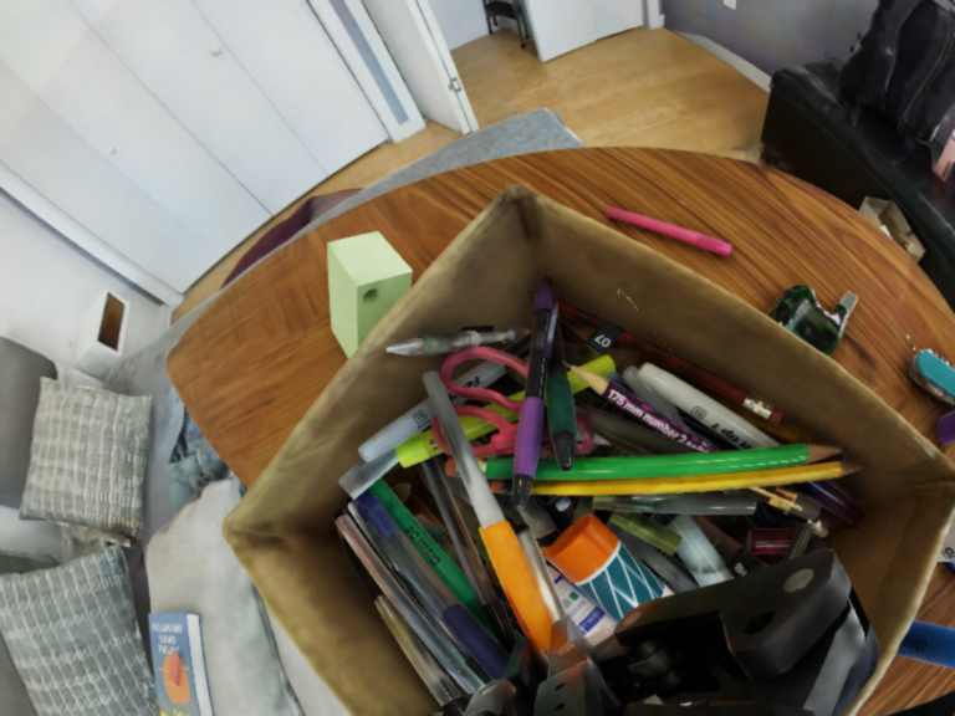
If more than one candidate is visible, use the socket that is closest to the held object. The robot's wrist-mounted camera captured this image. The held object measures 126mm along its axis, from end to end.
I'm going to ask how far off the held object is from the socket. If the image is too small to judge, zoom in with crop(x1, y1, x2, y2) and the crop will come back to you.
crop(280, 200, 500, 420)
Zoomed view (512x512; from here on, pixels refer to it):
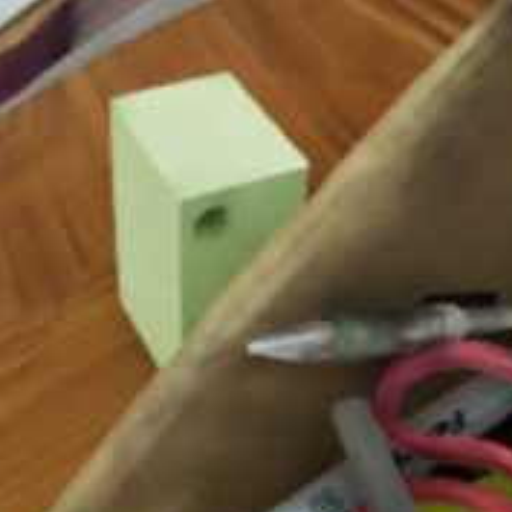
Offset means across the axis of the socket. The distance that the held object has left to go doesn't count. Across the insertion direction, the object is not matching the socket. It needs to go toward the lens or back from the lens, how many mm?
Back from the lens, 3 mm.
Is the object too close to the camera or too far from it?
Too close
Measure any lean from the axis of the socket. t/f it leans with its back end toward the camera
true
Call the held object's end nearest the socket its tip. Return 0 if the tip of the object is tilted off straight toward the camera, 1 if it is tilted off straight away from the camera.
1
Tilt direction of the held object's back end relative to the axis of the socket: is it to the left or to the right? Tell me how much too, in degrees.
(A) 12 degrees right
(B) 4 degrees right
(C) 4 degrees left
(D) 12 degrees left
D
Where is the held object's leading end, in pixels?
x=349, y=409
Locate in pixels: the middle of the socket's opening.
x=213, y=223
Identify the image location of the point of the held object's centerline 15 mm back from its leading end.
x=374, y=469
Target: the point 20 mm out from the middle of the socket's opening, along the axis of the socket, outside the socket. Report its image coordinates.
x=250, y=274
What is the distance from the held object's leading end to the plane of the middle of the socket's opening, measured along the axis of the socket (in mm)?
66
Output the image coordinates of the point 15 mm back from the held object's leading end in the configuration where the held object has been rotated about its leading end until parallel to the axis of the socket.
x=390, y=463
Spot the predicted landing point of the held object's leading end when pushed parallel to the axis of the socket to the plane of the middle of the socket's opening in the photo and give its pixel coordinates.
x=208, y=215
